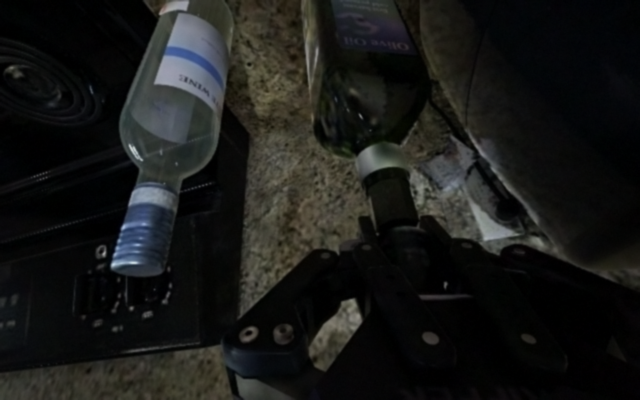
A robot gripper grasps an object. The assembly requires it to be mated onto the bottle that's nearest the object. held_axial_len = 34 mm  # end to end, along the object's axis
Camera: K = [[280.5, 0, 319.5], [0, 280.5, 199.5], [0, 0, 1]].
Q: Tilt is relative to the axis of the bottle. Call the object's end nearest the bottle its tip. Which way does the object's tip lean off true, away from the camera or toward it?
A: Away

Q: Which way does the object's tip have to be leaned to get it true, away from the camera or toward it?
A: Toward

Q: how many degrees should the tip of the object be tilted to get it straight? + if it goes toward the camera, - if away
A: +12.7°

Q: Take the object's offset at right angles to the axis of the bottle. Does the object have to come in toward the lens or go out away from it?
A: out

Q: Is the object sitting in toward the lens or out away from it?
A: in

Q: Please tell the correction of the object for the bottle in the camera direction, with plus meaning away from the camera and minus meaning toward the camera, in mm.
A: +2.6 mm
